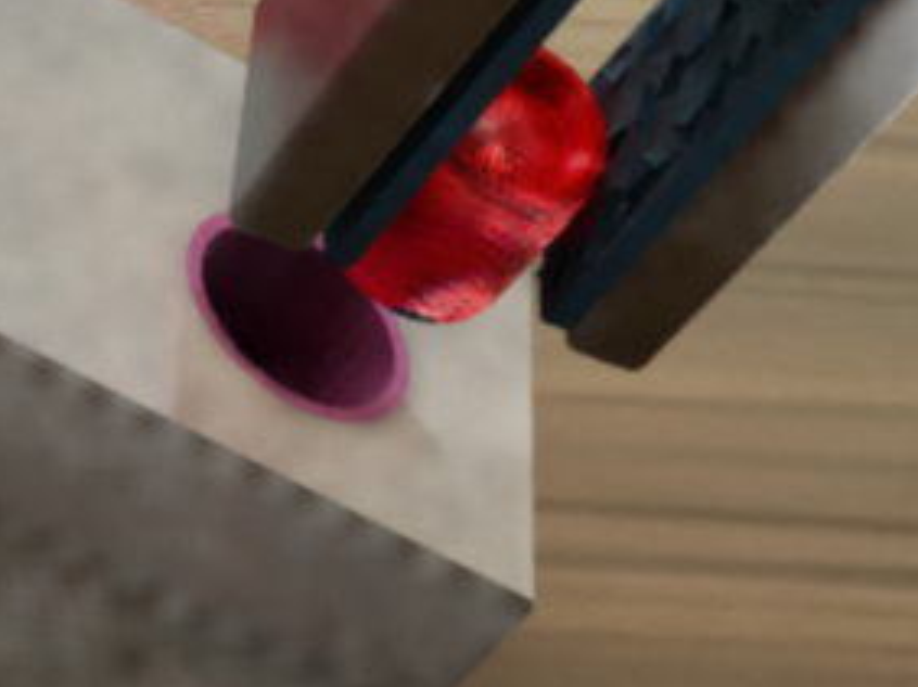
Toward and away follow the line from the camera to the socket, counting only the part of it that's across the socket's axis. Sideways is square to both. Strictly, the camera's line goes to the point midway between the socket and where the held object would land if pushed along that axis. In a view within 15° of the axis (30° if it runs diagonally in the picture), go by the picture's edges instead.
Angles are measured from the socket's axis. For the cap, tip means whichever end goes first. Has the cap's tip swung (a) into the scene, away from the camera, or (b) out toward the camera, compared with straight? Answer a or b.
a

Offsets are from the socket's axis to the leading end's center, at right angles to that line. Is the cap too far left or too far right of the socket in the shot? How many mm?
Right, 2.1 mm

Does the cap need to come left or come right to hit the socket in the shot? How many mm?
Left, 2.1 mm

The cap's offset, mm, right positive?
2.1 mm

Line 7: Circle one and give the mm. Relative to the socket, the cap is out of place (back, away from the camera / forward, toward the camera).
Forward, toward the camera, 3.5 mm
